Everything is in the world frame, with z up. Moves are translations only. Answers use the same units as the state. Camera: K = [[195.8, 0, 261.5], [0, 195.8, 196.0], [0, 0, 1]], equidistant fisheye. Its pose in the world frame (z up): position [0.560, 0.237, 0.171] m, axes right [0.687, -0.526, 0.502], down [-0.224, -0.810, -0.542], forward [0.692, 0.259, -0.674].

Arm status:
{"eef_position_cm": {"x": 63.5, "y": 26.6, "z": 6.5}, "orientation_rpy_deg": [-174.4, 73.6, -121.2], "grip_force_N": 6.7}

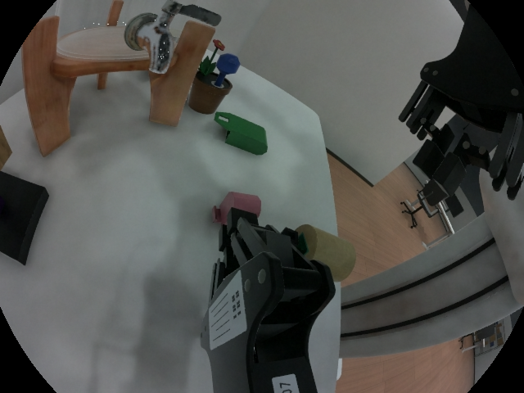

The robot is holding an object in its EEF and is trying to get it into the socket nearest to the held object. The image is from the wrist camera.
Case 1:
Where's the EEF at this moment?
{"x": 63.5, "y": 26.6, "z": 6.5}
